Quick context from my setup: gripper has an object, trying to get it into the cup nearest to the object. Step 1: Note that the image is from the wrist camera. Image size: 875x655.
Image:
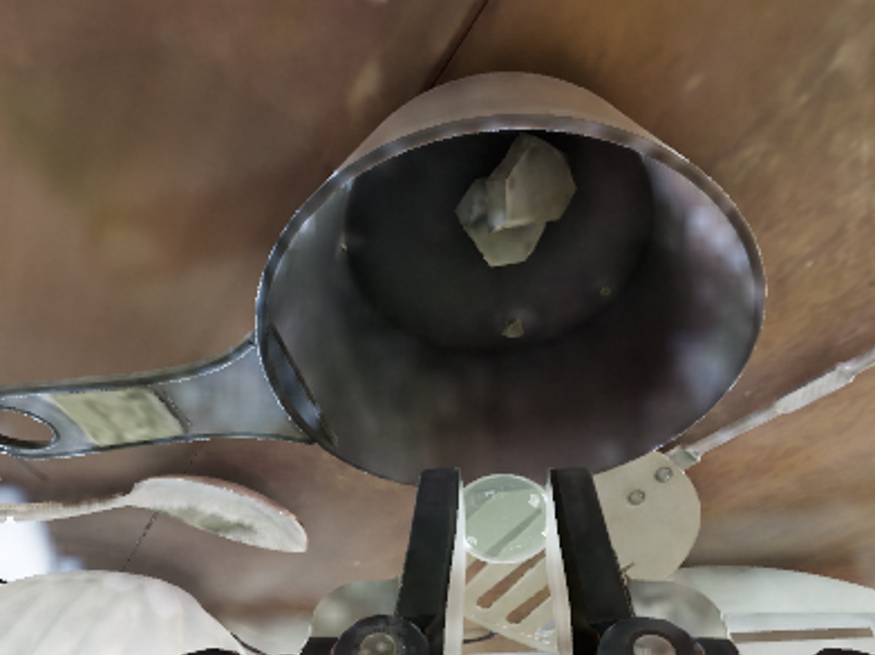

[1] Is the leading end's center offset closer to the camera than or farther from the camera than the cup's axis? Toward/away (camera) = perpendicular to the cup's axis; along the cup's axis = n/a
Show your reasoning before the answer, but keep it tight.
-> Leading end at (502, 507), cup at (501, 365)
Gap along the axis ≈ 20.5 mm
Pushed straight in, it lands at (501, 423)
Its miss has a component of 57.3 px farther from the camera
Scale that way ≈ 3.6 px/mm
Offset = 57.3 / 3.6 = 15.9 mm
Answer: farther
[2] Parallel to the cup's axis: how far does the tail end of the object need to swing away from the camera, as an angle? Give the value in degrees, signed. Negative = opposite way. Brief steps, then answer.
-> If it were straight, the object would be seen about 57° from end-on
It's seen about 42° from end-on
Its tail end leans 57 - 42 = 15° closer to the camera, so its leading end points farther from the camera
Answer: 15
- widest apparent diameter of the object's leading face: 98 px
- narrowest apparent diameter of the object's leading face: 73 px
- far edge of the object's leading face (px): (503, 542)
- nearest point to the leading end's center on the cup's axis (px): (502, 453)
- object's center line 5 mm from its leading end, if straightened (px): (502, 530)
